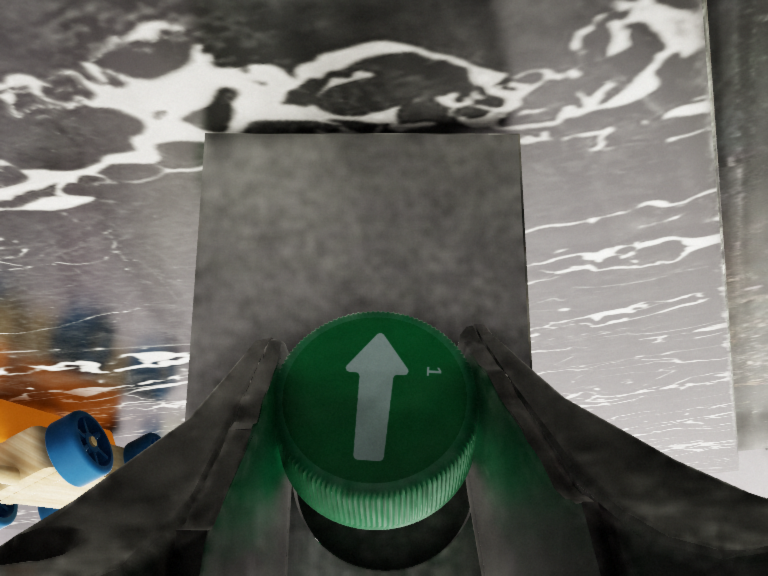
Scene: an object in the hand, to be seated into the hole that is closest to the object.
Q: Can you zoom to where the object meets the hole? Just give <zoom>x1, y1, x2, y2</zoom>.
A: <zoom>220, 226, 570, 576</zoom>
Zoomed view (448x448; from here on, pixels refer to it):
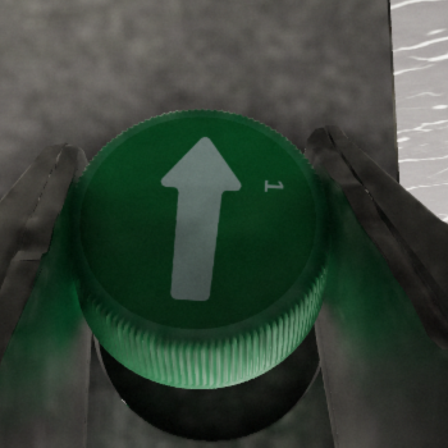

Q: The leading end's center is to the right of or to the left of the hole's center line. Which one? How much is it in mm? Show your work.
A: Leading end at [201, 266], hole at [211, 316]
Gap along the axis ≈ 22.9 mm
Pushed straight in, it lands at [201, 294]
Its miss has a component of 9.6 px left
Scale that way ≈ 7.31 px/mm
Offset = 9.6 / 7.31 = 1.3 mm
Answer: 1.3 mm left

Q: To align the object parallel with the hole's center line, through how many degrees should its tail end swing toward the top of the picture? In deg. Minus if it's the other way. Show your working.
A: Leading end at [201, 266]
10 mm back along its center line: [198, 229]
If it were straight, that would be at [201, 252]
The difference has a component of 23.5 px toward the top of the picture
At about 8.95 px/mm, that's 23.5 / 8.95 = 2.6 mm
Its tail end leans asin(2.6 / 10) = 15° that way, so its leading end points toward the bottom of the picture
Answer: -15

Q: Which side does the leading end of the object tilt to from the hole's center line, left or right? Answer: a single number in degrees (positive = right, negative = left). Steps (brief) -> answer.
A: Leading end at [201, 266]
10 mm back along its center line: [198, 229]
If it were straight, that would be at [201, 252]
The difference has a component of 2.6 px left
At about 9.02 px/mm, that's 2.6 / 9.02 = 0.3 mm
Its tail end leans asin(0.3 / 10) = 2° that way, so its leading end points right
Answer: 2

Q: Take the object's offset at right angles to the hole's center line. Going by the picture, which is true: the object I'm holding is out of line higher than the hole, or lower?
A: higher

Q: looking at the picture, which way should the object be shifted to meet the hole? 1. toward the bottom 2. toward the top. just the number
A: 1
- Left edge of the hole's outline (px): [92, 316]
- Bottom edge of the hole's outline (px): [211, 441]
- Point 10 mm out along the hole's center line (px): [211, 307]
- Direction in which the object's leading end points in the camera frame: [0.02, 0.56, 0.83]
